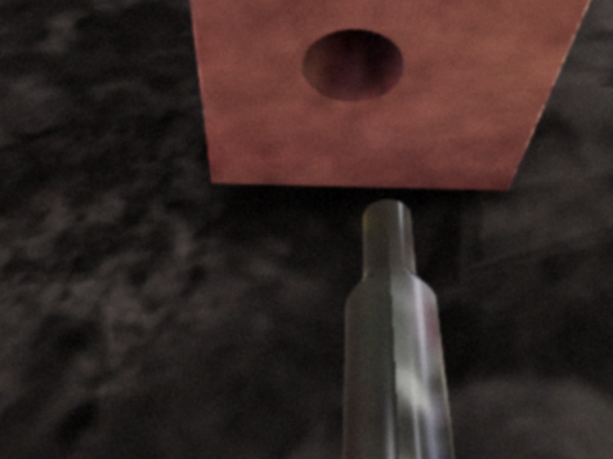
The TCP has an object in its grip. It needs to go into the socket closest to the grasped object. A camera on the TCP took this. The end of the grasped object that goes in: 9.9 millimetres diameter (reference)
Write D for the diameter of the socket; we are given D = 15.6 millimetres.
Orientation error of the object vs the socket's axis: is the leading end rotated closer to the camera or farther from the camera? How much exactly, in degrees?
10.7° farther

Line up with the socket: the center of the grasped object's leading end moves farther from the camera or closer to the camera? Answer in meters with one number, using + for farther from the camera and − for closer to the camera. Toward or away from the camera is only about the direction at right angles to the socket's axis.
-0.0016

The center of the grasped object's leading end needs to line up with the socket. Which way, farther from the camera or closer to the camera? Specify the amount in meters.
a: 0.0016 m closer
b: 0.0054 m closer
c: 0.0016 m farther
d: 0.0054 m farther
a

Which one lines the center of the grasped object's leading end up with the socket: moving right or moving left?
left

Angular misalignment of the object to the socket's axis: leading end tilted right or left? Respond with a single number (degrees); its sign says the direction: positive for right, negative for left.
0.7

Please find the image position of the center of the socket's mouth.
[353, 67]

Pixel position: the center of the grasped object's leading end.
[386, 216]

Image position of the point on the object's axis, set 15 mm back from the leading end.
[392, 320]

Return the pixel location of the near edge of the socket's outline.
[351, 28]

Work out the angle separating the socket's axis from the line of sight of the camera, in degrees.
44.7

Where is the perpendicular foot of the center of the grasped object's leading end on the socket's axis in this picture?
[356, 210]

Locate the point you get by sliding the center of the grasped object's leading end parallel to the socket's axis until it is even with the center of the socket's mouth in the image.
[378, 74]

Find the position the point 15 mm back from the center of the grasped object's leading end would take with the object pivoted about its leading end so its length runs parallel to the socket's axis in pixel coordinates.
[393, 333]

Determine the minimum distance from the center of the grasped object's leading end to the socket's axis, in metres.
0.0042
